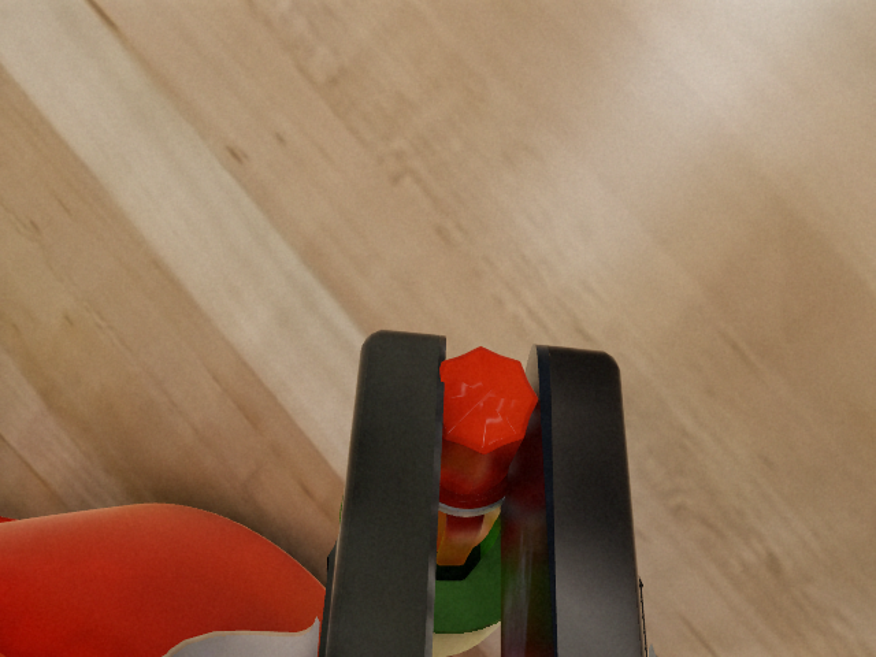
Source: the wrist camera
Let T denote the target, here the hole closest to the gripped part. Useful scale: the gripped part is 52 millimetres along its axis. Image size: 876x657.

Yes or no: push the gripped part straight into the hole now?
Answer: Yes. It's lined up and straight, so guide it straight in.
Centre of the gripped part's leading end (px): (449, 514)
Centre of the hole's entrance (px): (448, 520)
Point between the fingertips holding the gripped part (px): (479, 412)
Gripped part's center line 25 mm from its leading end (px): (461, 475)
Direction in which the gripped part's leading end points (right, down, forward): [-0.04, 0.33, 0.94]
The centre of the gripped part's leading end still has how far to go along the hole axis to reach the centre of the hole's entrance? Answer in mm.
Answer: Hard to tell when looking along the axis: roughly 0 to 10 mm. A look from the side would settle it.
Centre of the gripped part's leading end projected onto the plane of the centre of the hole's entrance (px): (448, 518)
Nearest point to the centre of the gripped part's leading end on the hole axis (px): (450, 515)
